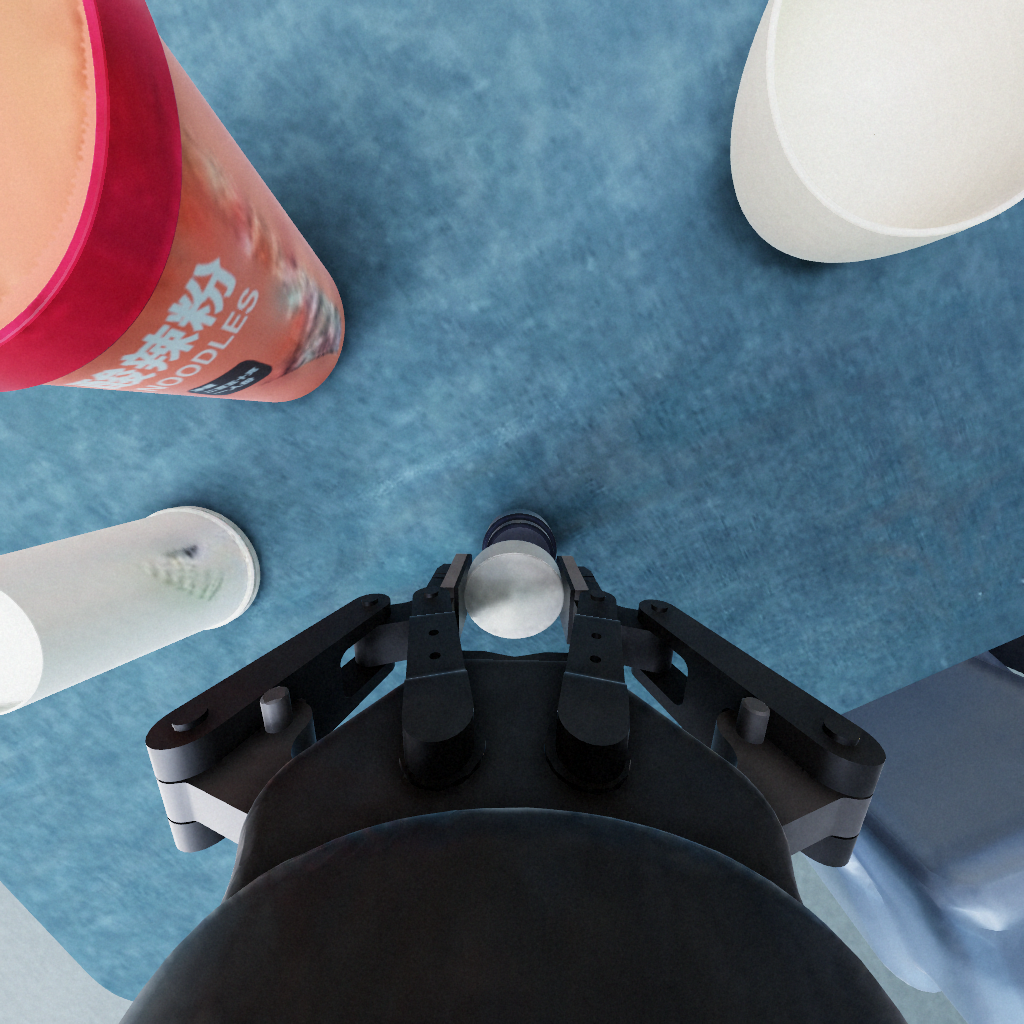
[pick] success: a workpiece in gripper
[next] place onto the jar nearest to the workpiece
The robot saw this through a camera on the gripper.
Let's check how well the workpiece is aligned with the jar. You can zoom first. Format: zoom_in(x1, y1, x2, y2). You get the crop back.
zoom_in(450, 470, 610, 630)
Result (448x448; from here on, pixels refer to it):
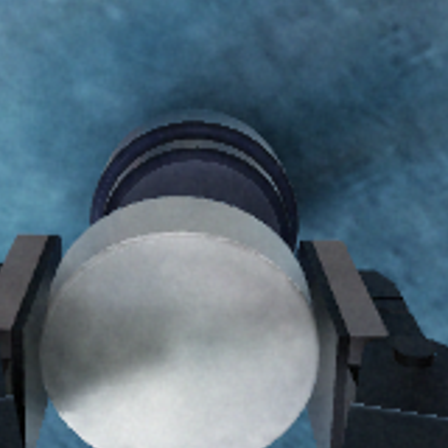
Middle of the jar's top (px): (195, 244)
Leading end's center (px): (179, 312)
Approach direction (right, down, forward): [0.01, -0.16, 0.99]
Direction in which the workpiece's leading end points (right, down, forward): [0.01, -0.35, 0.94]
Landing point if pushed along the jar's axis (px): (179, 265)

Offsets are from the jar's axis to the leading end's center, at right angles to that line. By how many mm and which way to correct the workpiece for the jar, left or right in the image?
2.8 mm right

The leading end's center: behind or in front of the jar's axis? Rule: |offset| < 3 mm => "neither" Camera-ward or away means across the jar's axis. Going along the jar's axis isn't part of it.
Behind

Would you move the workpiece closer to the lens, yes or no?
Yes

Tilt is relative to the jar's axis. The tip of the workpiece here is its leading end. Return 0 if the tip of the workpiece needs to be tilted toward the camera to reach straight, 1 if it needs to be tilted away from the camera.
1

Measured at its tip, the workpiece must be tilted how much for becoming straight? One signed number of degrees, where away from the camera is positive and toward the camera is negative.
+11°
